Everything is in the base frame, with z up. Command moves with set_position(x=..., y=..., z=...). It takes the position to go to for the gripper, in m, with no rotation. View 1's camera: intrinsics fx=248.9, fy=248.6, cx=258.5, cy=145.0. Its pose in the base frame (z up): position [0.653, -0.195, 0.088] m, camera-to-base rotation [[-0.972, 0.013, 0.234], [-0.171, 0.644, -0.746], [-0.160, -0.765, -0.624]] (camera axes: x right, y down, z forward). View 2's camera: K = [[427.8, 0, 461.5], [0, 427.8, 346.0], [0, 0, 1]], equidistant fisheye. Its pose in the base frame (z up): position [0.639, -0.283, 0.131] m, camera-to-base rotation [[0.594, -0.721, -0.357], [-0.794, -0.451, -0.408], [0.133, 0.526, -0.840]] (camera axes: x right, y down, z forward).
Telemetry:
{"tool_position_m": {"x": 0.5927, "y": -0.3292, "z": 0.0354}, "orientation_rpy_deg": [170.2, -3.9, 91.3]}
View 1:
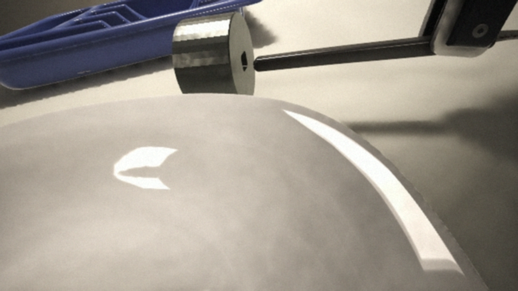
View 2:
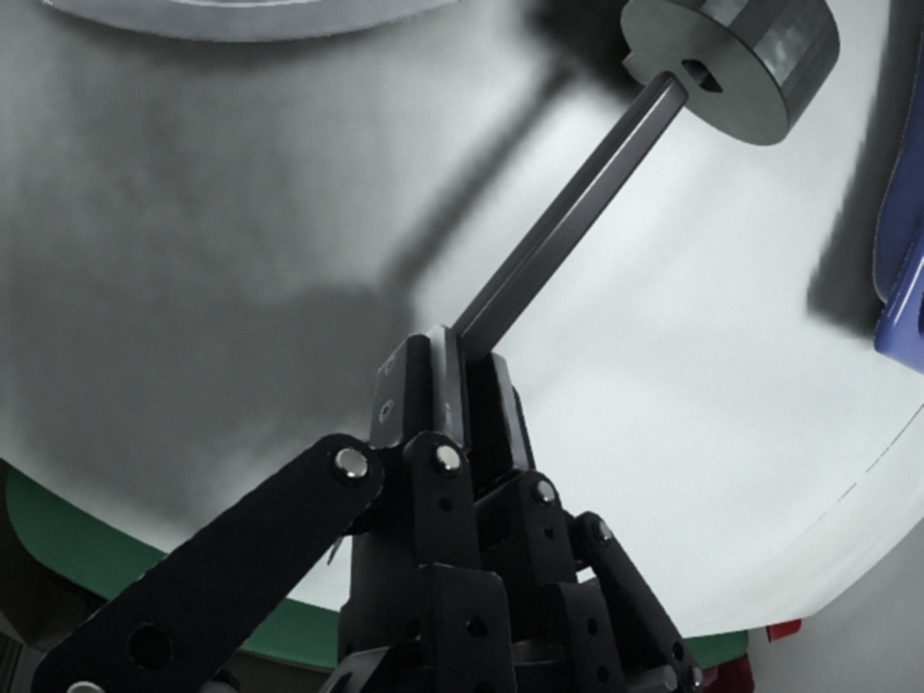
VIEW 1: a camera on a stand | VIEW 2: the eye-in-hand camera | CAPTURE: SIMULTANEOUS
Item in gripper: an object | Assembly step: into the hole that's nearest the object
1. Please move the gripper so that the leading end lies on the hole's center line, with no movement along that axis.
set_position(x=0.5927, y=-0.3332, z=0.0363)
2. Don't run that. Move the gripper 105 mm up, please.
set_position(x=0.5927, y=-0.3292, z=0.1404)
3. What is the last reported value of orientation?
[170.2, -3.9, 91.3]
